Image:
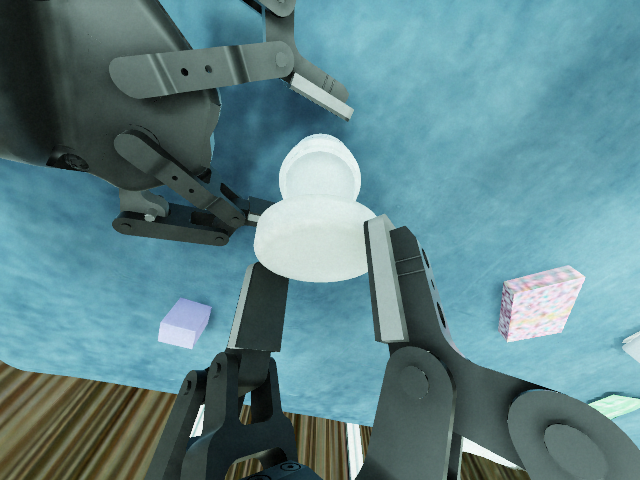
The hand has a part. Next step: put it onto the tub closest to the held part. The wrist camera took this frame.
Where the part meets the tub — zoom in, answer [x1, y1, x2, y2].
[200, 100, 420, 320]
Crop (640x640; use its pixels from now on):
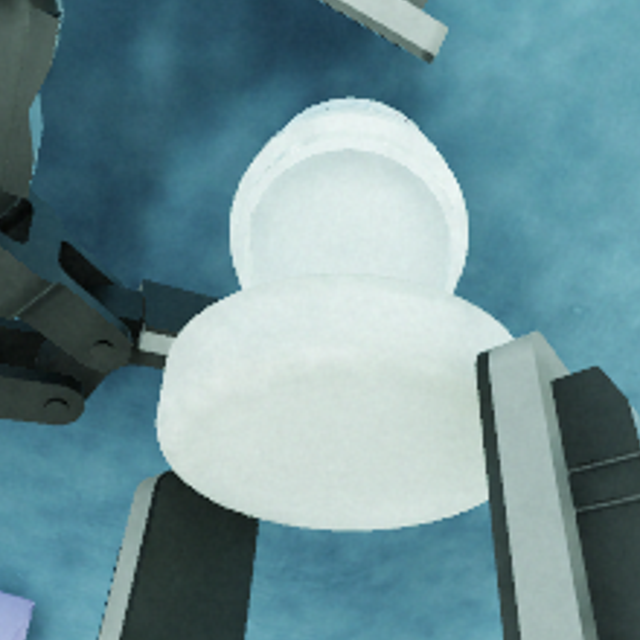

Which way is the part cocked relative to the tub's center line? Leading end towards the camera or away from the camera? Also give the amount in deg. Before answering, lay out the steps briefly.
Leading end at (346, 398)
10 mm back along its center line: (345, 454)
If it were straight, that would be at (345, 435)
The difference has a component of 23.3 px away from the camera
At about 5.52 px/mm, that's 23.3 / 5.52 = 4.2 mm
Its rear end leans asin(4.2 / 10) = 25° that way, so its leading end points towards the camera
Answer: towards, 25 degrees

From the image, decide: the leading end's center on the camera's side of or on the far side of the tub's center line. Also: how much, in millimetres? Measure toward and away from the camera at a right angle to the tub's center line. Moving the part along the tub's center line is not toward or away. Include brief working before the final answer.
Leading end at (346, 398), tub at (347, 260)
Gap along the axis ≈ 32.9 mm
Pushed straight on, it lands at (349, 313)
Its miss has a component of 53.2 px away from the camera
Scale that way ≈ 4.77 px/mm
Offset = 53.2 / 4.77 = 11.2 mm
Answer: far side, 11.2 mm

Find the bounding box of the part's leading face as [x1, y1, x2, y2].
[166, 270, 527, 475]

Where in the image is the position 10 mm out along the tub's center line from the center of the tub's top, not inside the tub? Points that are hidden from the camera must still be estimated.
(347, 278)

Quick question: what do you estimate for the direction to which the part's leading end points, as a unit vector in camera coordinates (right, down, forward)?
[0.02, -0.84, 0.54]

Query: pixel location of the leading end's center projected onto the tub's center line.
(344, 334)
